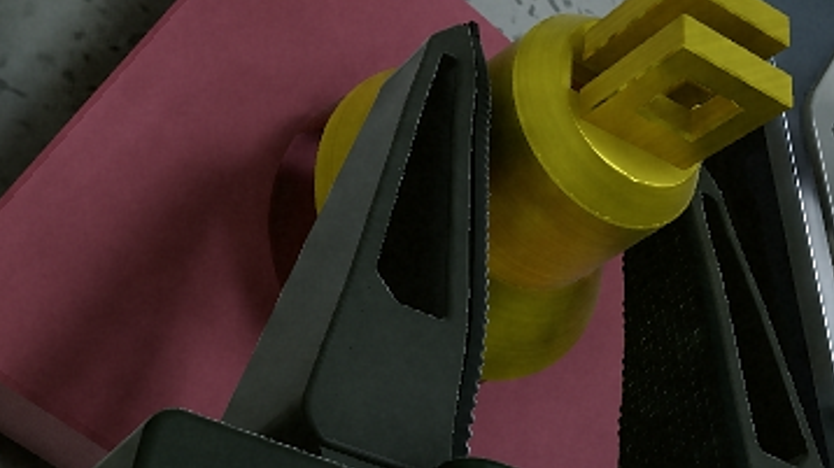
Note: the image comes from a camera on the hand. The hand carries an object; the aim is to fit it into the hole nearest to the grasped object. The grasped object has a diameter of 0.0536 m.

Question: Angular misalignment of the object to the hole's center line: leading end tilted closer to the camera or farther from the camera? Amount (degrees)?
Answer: closer, 6°
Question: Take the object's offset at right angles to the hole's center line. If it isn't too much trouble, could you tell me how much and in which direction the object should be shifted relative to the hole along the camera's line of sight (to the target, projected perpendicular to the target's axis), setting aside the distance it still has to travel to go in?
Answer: 0.9 mm away from the camera
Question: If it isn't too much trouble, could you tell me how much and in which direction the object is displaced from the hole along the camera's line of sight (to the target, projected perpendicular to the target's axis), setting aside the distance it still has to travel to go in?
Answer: 0.9 mm toward the camera
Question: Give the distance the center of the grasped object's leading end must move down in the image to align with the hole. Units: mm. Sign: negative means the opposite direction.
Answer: -0.2
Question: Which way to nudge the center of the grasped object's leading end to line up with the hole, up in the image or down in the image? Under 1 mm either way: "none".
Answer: none
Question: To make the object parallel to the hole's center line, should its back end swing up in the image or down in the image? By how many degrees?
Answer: down, 6°
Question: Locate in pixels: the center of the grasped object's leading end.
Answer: [469, 214]
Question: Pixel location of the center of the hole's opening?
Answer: [421, 235]
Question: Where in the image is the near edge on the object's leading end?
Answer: [337, 274]
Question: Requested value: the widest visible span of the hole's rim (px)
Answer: 319 px
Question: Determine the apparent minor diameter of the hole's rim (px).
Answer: 273 px
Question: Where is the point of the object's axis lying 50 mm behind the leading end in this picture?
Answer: [681, 69]
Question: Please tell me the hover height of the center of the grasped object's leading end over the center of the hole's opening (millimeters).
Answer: 17.2 mm
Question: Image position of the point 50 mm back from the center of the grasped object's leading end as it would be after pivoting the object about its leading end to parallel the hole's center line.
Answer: [677, 118]
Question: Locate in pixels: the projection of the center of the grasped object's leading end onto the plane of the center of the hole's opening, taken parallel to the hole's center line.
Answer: [417, 238]
